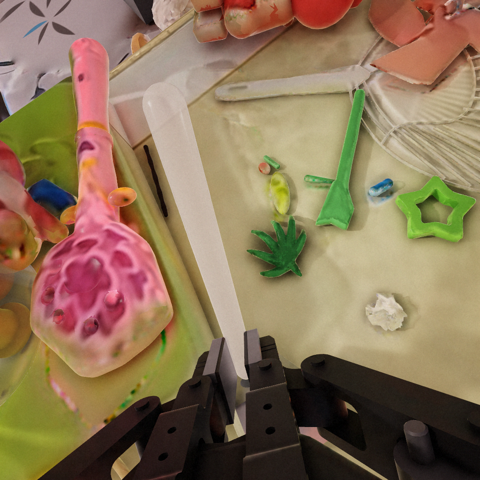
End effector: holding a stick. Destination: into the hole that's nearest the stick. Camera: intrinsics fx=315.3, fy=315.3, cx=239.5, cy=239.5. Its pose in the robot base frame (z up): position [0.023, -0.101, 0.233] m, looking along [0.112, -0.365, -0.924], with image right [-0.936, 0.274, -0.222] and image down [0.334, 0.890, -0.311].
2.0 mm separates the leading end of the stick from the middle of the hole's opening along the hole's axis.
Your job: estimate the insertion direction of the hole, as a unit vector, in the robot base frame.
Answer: [0.00, 0.90, -0.44]
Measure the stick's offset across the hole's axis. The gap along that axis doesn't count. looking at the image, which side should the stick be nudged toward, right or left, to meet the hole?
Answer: right
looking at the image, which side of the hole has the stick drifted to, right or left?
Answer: left
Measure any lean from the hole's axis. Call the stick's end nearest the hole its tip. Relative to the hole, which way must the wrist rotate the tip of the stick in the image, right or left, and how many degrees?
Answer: Right, 3.3 degrees
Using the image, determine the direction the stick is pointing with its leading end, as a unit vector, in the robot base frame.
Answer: [0.08, 0.86, -0.50]
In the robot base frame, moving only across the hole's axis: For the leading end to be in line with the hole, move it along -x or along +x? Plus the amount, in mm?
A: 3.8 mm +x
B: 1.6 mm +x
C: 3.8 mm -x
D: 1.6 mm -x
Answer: D
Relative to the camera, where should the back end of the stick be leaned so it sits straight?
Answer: Away from the camera
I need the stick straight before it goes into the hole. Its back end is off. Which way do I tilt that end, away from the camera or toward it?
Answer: Away from the camera.
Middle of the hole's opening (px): (252, 378)
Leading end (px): (248, 377)
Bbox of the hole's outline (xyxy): [240, 371, 265, 387]
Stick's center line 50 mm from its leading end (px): (220, 285)
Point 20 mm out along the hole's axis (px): (239, 343)
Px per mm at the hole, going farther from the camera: 1.0
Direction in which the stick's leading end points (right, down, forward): [0.28, 0.95, 0.15]
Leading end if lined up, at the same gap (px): (251, 375)
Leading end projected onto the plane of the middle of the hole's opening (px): (249, 380)
